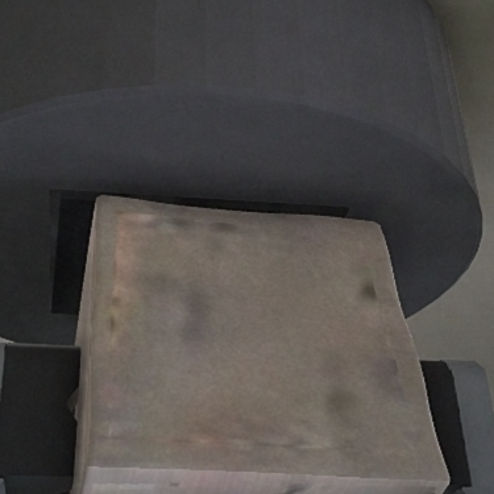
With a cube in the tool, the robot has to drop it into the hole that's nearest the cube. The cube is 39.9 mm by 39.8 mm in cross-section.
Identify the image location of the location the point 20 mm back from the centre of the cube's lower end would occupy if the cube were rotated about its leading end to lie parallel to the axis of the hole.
x=217, y=430
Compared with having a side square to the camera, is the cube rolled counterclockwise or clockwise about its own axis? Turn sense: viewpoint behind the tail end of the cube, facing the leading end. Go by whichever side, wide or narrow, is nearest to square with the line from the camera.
clockwise
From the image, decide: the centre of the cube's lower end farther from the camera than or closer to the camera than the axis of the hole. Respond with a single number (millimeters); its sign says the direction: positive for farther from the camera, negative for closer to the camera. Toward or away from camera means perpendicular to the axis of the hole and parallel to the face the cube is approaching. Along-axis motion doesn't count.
-7.0
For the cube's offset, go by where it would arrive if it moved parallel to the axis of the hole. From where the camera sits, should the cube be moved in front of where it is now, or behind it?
behind
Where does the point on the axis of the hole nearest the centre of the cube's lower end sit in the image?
x=184, y=317
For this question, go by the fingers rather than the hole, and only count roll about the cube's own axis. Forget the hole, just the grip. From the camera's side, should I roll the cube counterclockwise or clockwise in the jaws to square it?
counterclockwise
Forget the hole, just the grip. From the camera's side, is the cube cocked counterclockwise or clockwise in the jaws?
clockwise
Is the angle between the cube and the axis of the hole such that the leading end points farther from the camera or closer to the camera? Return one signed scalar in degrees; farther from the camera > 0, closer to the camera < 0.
+15
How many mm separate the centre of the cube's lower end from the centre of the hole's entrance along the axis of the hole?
9.0 mm
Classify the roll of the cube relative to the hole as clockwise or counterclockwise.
clockwise
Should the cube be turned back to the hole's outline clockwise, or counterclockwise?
counterclockwise
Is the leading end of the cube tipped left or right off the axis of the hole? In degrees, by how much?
3° left
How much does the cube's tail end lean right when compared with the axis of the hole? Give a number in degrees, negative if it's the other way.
+3
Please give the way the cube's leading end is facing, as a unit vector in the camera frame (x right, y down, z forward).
[-0.06, -0.68, 0.73]
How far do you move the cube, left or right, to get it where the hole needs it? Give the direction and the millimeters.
4.7 mm left
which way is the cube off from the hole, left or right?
right
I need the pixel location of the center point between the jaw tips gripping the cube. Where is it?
x=223, y=357
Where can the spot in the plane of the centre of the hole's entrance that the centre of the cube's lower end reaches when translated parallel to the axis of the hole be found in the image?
x=213, y=245
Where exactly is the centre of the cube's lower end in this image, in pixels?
x=214, y=298
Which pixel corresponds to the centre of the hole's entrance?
x=184, y=265
